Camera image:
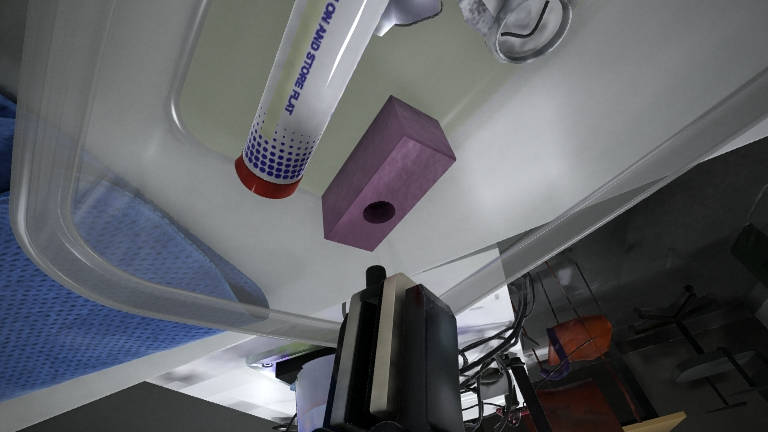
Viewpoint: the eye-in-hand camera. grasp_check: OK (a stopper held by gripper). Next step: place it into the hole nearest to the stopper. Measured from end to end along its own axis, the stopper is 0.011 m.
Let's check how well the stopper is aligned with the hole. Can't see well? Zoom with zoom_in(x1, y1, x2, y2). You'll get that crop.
zoom_in(290, 150, 450, 310)
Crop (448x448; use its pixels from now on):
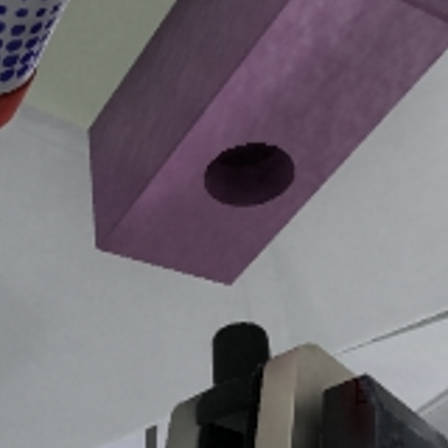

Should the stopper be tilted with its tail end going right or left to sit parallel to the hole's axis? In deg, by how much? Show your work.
Leading end at [239, 333]
10 mm back along its center line: [247, 418]
If it were straight, that would be at [253, 414]
The difference has a component of 6.9 px left
At about 9.84 px/mm, that's 6.9 / 9.84 = 0.7 mm
Its tail end leans asin(0.7 / 10) = 4° that way, so its leading end points right
Answer: right, 4 degrees

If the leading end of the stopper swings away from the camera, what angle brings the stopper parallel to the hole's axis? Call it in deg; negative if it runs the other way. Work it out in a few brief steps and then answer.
If it were straight, the stopper would be seen about 56° from end-on
It's seen about 60° from end-on
Its tail end leans 60 - 56 = 4° away from the camera, so its leading end points toward the camera
Answer: 4

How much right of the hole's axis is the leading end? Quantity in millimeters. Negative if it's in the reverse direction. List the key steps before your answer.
Leading end at [239, 333], hole at [249, 176]
Gap along the axis ≈ 19.9 mm
Pushed straight in, it lands at [215, 198]
Its miss has a component of 37.8 px left
Scale that way ≈ 8.29 px/mm
Offset = 37.8 / 8.29 = 4.6 mm
Answer: -4.6

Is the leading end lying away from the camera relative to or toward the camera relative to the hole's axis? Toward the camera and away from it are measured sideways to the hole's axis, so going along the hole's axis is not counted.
away
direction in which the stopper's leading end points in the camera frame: [-0.10, -0.78, 0.61]
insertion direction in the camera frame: [-0.16, -0.72, 0.67]
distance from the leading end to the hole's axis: 5.3 mm
